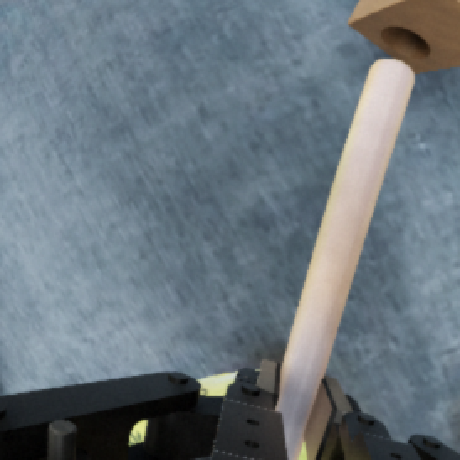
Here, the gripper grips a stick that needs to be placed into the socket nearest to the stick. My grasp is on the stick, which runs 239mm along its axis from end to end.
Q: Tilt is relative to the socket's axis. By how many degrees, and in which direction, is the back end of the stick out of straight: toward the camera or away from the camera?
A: 4°, away from the camera

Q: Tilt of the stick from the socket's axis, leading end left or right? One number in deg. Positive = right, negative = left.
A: -8

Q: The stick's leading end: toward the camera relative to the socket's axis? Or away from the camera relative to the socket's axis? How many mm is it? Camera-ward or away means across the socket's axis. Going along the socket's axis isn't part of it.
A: Away, 3 mm

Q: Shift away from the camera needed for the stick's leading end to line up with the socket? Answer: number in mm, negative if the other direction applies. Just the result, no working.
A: -3

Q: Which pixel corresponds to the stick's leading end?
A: (395, 64)

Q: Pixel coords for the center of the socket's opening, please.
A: (405, 42)

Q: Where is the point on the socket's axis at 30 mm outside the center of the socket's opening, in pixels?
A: (372, 112)

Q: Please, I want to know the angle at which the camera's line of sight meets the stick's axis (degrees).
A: 66°

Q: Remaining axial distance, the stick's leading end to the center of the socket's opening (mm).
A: 8 mm

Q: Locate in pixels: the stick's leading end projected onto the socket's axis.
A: (397, 60)

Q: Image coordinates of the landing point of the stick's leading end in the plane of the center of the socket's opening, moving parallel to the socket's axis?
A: (403, 47)

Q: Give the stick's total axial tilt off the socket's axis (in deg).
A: 9°
